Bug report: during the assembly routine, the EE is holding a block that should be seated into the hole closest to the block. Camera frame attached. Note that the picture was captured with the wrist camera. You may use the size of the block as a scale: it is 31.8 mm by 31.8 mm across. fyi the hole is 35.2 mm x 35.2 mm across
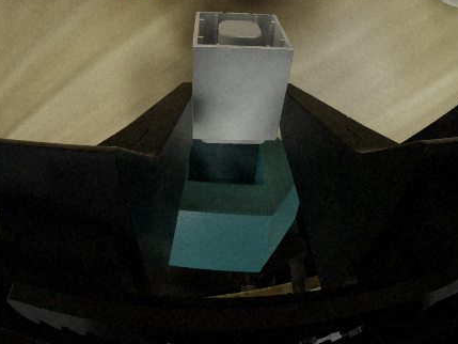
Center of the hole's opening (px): (222, 157)
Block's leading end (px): (231, 122)
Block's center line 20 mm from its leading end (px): (235, 83)
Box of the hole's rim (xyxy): [175, 135, 264, 185]
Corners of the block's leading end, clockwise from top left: (201, 103), (258, 104), (266, 144), (199, 143)
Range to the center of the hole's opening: 13.6 cm
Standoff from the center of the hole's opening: 16 mm
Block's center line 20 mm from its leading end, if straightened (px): (234, 78)
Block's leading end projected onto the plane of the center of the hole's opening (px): (229, 153)
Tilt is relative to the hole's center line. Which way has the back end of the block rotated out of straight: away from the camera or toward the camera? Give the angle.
Toward the camera, 12.2°
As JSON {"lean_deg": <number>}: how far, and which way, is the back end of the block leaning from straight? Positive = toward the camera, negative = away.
{"lean_deg": 12.2}
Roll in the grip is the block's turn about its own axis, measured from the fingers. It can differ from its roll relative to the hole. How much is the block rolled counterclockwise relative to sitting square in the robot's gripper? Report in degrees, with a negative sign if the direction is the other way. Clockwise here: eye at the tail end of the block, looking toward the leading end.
-0.6
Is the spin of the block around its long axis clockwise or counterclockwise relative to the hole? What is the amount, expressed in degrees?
Counterclockwise, 5.0°
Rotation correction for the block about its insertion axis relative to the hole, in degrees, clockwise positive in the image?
+5.0
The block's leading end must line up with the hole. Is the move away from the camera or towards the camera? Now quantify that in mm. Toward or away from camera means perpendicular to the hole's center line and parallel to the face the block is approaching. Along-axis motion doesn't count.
Towards, 4 mm
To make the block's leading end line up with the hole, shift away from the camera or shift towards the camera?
Towards
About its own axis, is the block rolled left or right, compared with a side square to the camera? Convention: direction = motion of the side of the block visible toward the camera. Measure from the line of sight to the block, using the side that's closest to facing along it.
Right
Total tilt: 12.3°
